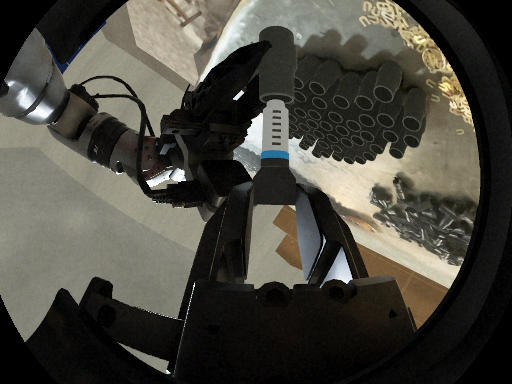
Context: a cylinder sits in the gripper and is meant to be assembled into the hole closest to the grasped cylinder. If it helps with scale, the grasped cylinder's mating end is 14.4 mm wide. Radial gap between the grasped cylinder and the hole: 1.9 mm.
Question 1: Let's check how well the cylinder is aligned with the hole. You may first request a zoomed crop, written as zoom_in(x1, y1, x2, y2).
zoom_in(200, 80, 330, 210)
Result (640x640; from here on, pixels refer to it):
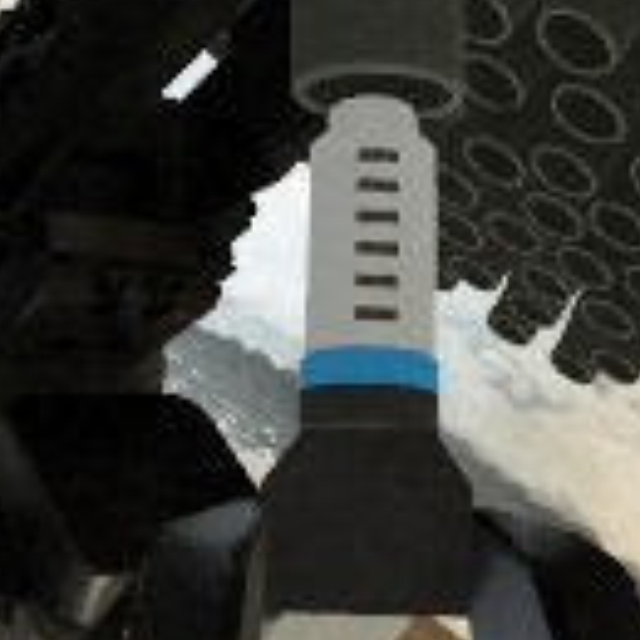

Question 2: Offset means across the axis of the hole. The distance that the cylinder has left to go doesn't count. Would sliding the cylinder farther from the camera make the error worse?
No

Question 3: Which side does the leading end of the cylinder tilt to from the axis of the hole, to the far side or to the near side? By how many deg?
8.2° to the far side

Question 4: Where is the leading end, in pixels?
[373, 114]

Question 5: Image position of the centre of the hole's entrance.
[377, 97]

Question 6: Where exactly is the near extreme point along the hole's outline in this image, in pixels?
[378, 71]

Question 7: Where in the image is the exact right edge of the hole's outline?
[453, 100]

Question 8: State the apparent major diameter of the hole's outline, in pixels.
151

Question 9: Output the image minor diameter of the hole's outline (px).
48

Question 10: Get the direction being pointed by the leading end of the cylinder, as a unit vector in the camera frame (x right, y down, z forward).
[0.03, -1.00, -0.01]

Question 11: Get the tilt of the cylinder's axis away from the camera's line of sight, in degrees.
63.5

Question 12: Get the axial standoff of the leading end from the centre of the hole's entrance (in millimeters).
3

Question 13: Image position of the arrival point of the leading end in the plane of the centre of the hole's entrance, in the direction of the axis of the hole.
[373, 88]

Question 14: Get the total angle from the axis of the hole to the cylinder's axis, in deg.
8.2
